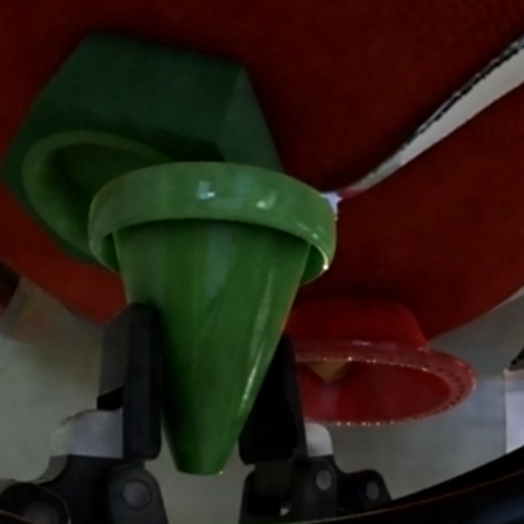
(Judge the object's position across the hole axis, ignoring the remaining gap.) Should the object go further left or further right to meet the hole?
left
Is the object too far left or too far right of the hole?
right
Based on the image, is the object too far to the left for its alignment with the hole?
No
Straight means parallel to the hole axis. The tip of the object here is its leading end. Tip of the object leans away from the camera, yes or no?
No
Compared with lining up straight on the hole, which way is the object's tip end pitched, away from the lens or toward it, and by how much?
Toward the lens, 9°
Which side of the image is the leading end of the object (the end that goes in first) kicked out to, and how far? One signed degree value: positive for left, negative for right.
13°
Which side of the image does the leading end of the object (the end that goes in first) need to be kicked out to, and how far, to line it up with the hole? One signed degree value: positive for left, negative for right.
-13°
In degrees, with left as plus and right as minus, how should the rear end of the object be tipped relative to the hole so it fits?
+13°
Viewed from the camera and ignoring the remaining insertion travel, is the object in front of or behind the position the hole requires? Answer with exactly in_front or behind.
in_front
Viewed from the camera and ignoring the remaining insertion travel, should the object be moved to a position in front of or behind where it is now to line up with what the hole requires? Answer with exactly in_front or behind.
behind
